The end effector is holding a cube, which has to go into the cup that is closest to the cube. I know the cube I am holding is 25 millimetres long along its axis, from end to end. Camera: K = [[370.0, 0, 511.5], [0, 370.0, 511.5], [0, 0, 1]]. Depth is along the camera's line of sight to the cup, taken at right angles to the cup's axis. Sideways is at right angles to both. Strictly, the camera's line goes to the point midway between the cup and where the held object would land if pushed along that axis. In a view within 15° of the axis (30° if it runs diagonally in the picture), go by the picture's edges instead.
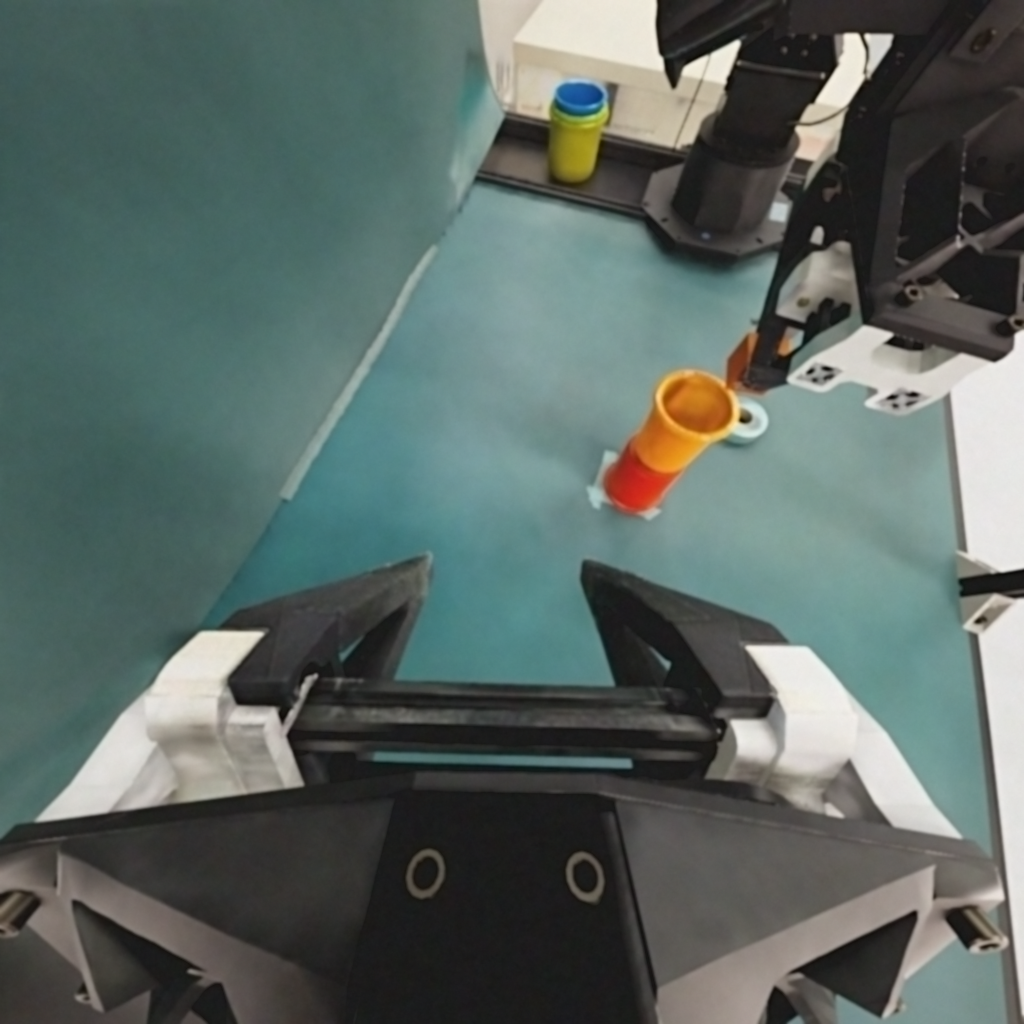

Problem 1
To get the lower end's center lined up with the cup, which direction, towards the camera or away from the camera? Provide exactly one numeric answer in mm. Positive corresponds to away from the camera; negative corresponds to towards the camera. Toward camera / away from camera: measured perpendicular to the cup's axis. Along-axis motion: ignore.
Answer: -17.0
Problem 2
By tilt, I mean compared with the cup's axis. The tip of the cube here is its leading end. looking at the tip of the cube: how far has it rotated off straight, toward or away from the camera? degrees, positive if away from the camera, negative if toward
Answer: +4°
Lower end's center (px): (744, 377)
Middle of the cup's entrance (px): (696, 402)
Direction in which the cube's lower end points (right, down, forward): [0.01, 0.29, 0.96]
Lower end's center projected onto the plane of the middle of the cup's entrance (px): (726, 398)
